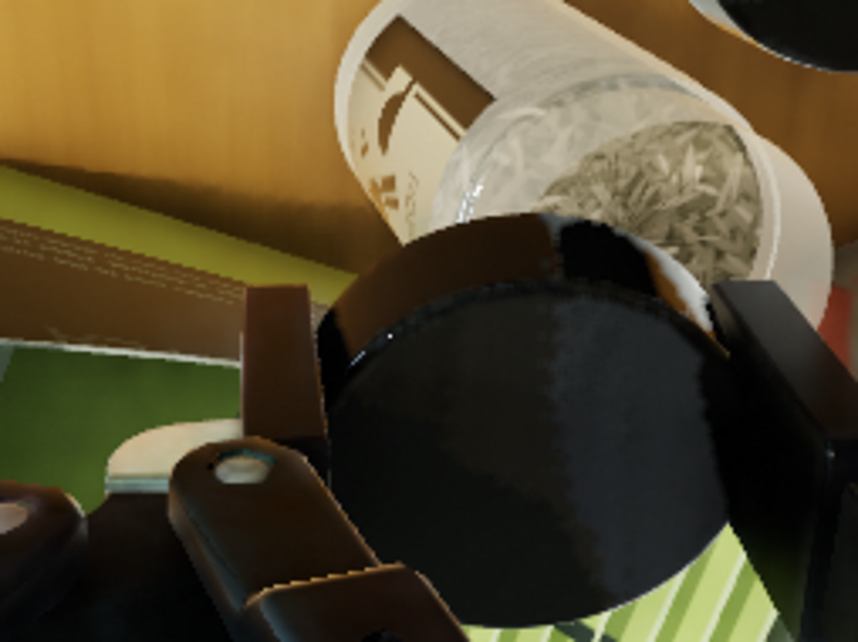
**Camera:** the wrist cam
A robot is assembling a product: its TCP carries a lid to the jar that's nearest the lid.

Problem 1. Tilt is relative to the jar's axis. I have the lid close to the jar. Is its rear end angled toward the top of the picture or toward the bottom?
Bottom
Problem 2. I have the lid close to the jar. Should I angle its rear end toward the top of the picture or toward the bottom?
Top
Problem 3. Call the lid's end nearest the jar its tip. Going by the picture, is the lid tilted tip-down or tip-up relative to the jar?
tip-up
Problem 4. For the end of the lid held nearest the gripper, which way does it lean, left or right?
left
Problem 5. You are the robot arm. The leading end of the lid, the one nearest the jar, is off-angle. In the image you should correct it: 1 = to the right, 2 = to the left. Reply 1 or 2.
2
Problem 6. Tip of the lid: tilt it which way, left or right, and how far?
9° to the left
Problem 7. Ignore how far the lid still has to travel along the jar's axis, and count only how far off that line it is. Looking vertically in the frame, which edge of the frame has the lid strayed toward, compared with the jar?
The bottom edge
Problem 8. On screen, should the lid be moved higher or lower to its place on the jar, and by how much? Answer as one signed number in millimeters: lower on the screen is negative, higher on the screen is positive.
+6 mm
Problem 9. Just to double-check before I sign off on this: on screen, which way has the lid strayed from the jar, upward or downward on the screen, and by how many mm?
Downward, 6 mm
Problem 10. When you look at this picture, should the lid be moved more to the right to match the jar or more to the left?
right
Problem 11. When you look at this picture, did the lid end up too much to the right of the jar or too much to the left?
left
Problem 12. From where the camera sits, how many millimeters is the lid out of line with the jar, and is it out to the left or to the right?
21 mm, to the left
